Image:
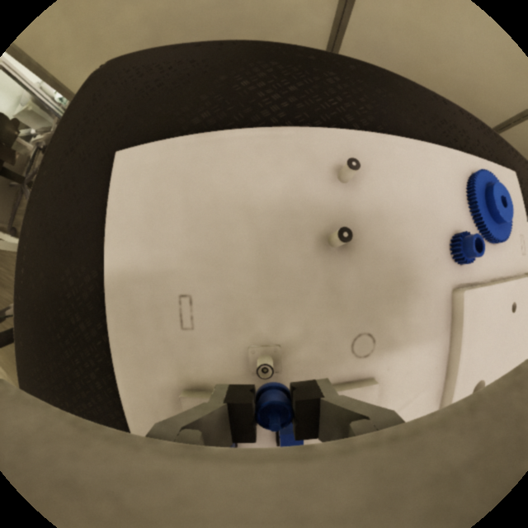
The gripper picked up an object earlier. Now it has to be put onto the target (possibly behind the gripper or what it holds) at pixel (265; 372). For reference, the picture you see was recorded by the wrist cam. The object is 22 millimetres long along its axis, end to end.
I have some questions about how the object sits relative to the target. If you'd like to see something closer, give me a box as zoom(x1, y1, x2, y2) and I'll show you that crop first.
zoom(210, 330, 310, 430)
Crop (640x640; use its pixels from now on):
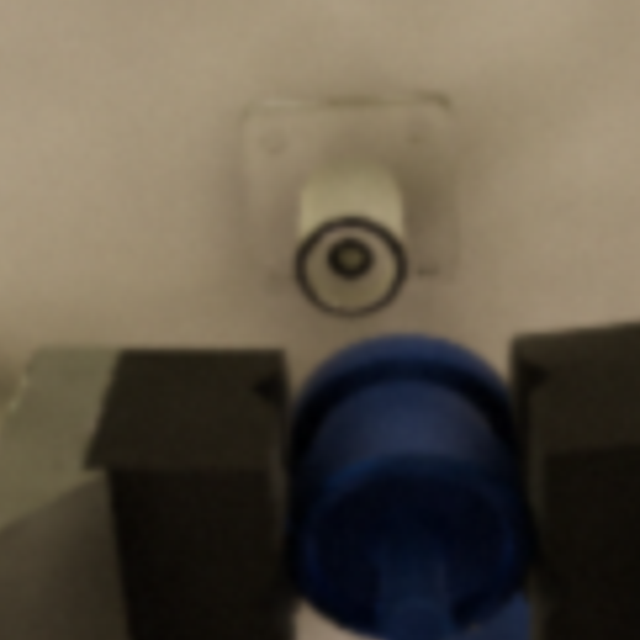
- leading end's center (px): (402, 429)
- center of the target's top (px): (350, 269)
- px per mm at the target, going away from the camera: 11.8
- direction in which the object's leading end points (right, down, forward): [0.01, 0.06, 1.00]
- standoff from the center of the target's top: 20.2 mm
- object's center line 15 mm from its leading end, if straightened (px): (410, 556)
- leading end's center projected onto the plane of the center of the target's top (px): (394, 304)

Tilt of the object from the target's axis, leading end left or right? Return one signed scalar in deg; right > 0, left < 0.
0

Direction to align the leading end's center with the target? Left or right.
left

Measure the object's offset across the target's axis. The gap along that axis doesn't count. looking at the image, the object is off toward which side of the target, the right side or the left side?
the right side

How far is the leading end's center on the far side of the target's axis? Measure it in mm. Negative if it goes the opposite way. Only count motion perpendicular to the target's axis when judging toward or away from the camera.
+3.1

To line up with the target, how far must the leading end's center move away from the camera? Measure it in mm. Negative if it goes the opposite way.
-3.1
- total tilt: 0°
